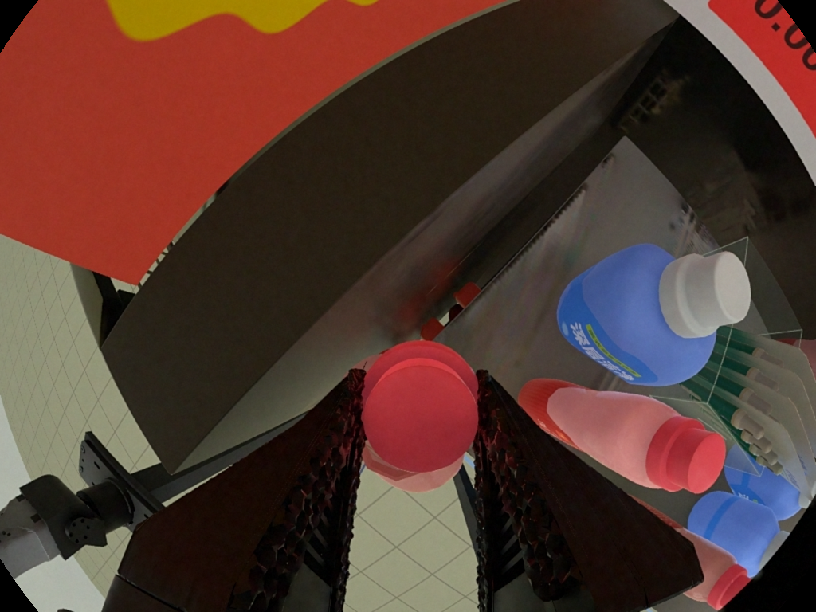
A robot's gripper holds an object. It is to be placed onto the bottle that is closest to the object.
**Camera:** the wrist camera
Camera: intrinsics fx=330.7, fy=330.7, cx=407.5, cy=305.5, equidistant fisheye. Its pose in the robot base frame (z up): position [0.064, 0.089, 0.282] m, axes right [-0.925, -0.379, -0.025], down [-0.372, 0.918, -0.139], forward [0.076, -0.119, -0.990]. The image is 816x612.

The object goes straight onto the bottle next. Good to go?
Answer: No. Swing the object's back end 5 degrees up in the image, pivoting on its leading end. Shift the object 8.2 mm left and 18.8 mm down in the image. Then slide it straight on.
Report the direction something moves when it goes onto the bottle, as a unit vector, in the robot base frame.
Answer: [0.00, 0.00, -1.00]
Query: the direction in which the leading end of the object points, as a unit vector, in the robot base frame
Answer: [0.03, -0.09, -1.00]
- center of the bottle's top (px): [396, 442]
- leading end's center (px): [420, 397]
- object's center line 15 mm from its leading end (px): [420, 409]
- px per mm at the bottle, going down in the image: 2.6
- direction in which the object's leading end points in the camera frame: [0.03, 0.05, 1.00]
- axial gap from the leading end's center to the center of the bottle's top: 13.2 mm
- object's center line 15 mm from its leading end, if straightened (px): [421, 404]
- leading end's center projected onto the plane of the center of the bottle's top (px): [419, 392]
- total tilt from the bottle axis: 5 degrees
